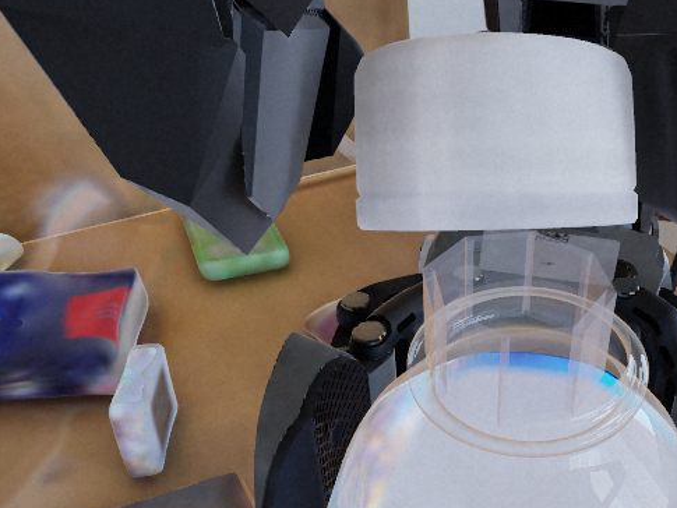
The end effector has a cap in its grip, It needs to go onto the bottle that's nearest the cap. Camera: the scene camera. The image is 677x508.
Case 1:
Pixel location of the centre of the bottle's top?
[519, 280]
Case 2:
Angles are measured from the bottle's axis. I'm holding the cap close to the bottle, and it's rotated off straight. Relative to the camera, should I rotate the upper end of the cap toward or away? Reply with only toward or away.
toward
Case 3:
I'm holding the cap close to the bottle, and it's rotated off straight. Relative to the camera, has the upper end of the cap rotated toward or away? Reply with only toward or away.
away
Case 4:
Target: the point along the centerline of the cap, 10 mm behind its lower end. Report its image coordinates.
[497, 131]
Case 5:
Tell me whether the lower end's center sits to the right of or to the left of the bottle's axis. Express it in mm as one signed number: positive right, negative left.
-3
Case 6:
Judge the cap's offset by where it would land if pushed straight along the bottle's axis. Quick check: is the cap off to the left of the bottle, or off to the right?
It's off to the left.
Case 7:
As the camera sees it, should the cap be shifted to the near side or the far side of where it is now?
the far side
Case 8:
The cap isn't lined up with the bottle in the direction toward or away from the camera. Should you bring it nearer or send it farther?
Farther
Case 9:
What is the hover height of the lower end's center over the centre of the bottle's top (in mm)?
12
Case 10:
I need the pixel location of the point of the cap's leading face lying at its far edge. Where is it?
[507, 221]
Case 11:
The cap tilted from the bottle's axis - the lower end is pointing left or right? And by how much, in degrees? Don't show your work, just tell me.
5° right
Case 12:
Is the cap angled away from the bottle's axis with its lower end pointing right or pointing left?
Right
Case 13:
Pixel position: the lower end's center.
[500, 224]
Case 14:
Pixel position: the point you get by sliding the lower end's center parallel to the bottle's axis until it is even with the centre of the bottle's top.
[496, 309]
